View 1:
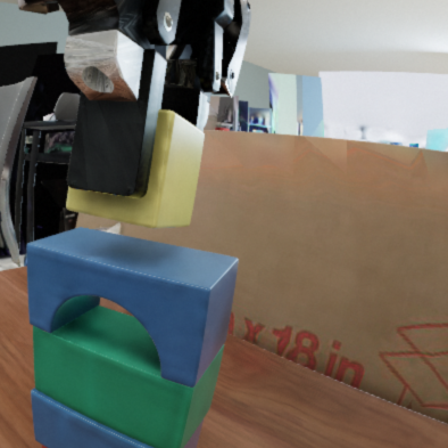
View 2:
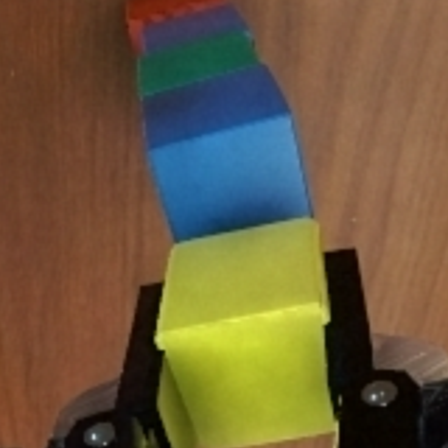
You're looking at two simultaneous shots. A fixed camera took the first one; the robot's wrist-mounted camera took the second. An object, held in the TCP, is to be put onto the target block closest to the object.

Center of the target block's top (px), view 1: (130,250)
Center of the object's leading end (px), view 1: (130,218)
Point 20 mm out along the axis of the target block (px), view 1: (133,184)
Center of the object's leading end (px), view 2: (260,287)
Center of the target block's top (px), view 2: (252,259)
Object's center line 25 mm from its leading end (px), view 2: (258,368)
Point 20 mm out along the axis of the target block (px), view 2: (269,315)
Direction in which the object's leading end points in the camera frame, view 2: [-0.01, -0.58, 0.81]
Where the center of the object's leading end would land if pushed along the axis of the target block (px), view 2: (252,261)
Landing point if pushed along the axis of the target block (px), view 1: (128,250)
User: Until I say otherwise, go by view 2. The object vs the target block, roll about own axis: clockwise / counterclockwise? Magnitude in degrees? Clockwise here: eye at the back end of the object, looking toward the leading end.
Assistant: Counterclockwise, 1.4 degrees
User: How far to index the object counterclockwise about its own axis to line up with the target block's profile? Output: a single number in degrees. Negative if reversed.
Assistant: -1.4
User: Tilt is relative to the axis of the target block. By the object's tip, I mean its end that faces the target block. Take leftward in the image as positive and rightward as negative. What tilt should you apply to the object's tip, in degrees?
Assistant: 9.9°
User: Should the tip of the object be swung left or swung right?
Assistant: It should be swung left.
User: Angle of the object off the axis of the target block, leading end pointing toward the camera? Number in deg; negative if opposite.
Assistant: -2.9
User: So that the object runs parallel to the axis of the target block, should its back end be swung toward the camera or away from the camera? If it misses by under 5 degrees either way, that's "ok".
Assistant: ok
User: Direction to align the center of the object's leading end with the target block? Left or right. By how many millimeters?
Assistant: Right, 0.2 mm
